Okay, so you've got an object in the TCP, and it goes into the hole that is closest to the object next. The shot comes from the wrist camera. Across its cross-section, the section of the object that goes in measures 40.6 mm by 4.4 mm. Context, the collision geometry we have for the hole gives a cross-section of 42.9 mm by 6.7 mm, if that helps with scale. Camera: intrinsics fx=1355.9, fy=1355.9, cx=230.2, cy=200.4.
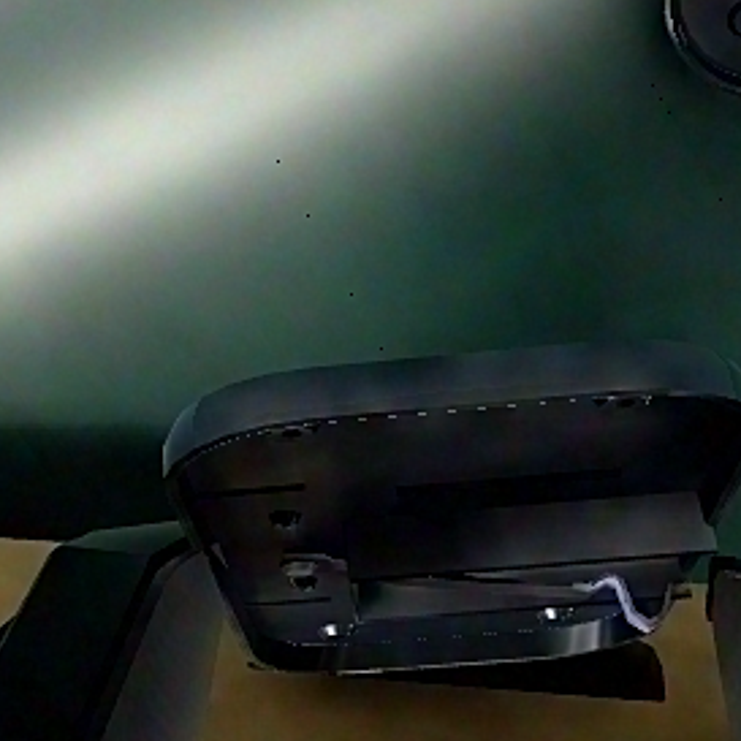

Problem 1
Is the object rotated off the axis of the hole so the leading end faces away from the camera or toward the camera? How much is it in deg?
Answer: Away, 15 degrees
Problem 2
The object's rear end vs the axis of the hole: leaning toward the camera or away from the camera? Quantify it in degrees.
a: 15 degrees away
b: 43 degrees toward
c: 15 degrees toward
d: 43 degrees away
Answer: c
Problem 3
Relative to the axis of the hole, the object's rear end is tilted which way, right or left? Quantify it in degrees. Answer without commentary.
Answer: Right, 1 degree
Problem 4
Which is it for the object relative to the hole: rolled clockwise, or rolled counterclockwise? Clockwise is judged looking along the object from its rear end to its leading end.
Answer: Counterclockwise
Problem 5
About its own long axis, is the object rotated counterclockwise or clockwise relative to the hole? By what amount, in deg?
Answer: Counterclockwise, 9 degrees
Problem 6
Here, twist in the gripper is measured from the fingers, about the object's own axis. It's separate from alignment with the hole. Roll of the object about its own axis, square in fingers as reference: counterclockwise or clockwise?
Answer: Counterclockwise
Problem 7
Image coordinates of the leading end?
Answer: (447, 647)
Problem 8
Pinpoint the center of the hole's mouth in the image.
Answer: (451, 655)
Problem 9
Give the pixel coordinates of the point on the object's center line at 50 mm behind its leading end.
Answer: (453, 483)
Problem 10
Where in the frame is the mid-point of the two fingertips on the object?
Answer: (450, 556)
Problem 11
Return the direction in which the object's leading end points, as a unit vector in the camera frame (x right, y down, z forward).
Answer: [0.13, 0.52, 0.84]
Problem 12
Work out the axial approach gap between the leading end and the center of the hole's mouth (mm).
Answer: 1.2 mm
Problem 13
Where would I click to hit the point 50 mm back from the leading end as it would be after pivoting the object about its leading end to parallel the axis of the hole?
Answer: (446, 339)
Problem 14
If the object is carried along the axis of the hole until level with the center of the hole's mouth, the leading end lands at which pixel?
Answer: (447, 652)
